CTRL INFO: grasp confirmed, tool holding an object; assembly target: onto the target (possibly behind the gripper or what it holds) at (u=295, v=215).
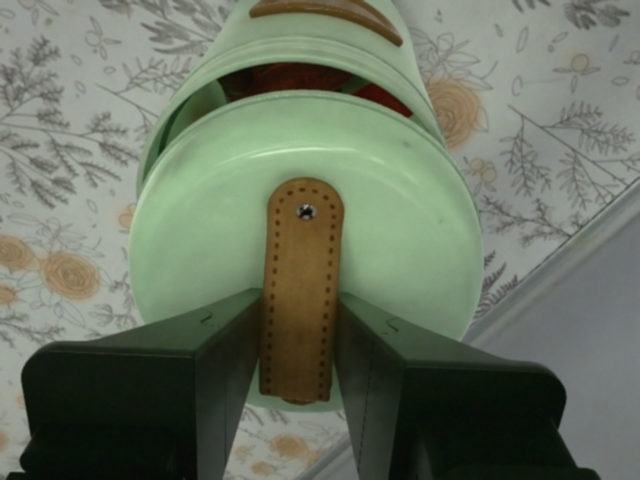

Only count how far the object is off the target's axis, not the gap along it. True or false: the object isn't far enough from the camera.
False
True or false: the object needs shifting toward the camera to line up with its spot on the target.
True
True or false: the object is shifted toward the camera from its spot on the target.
False
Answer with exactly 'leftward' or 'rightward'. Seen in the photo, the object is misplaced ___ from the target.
rightward
